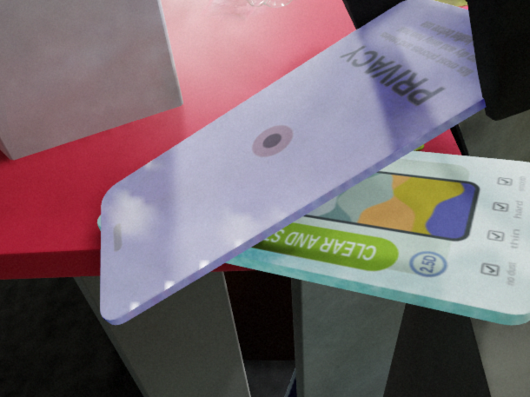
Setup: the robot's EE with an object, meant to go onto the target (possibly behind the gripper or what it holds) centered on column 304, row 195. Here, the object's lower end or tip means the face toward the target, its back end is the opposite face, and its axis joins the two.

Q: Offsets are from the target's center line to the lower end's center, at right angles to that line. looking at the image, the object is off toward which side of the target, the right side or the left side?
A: the left side

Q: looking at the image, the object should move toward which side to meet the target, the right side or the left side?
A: the right side

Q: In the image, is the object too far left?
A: Yes

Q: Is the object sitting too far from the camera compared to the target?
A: No

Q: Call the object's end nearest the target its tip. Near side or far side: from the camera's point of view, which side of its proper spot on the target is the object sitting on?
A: Near side

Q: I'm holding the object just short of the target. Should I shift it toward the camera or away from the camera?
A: I should shift it away from the camera.

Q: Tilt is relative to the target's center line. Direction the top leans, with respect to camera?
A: Toward the camera.

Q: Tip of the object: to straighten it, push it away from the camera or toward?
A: Toward

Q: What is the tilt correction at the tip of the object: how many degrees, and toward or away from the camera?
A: 6° toward the camera

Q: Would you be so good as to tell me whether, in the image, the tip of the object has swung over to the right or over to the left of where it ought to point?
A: It has swung 18° over to the right.

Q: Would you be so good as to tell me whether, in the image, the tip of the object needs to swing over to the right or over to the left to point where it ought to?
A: It needs to swing 18° over to the left.
